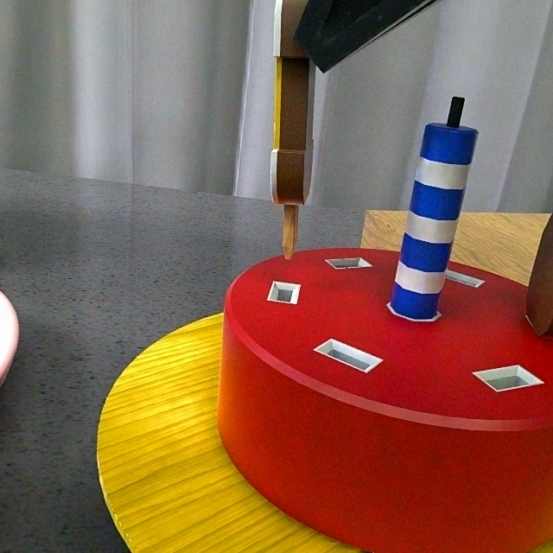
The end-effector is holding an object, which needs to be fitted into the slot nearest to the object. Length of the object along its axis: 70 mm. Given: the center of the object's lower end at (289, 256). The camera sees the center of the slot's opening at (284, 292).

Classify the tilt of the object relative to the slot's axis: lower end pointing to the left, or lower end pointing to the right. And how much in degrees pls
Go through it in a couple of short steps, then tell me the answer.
Lower end at (289, 256)
50 mm back along its center line: (297, 61)
If it were straight, that would be at (311, 62)
The difference has a component of 14.3 px to the left
At about 4.11 px/mm, that's 14.3 / 4.11 = 3.5 mm
Its tail end leans asin(3.5 / 50) = 4° that way, so its lower end points to the right
Final answer: Right, 4°

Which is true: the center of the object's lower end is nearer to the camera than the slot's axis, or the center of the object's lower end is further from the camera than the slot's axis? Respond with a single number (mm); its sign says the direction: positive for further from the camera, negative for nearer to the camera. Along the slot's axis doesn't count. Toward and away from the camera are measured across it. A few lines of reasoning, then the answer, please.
Lower end at (289, 256), slot at (284, 292)
Gap along the axis ≈ 10.8 mm
Pushed straight in, it lands at (285, 292)
Its miss has a component of 0.3 px further from the camera
Scale that way ≈ 1.4 px/mm
Offset = 0.3 / 1.4 = 0.2 mm
Final answer: 0.2

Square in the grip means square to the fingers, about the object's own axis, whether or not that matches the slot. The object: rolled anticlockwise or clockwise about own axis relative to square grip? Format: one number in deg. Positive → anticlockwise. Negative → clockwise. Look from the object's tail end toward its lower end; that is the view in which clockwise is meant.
1

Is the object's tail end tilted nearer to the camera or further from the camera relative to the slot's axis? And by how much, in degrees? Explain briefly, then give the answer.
If it were straight, the object would be seen about 70° from end-on
It's seen about 72° from end-on
Its tail end leans 72 - 70 = 2° further from the camera, so its lower end points nearer to the camera
Final answer: Further, 2°

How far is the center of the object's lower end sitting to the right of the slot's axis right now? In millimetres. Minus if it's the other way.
0.3
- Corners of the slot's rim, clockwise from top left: (276, 283), (296, 285), (292, 302), (271, 299)
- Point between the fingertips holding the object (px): (307, 51)
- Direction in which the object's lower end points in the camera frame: [-0.03, 0.94, 0.35]
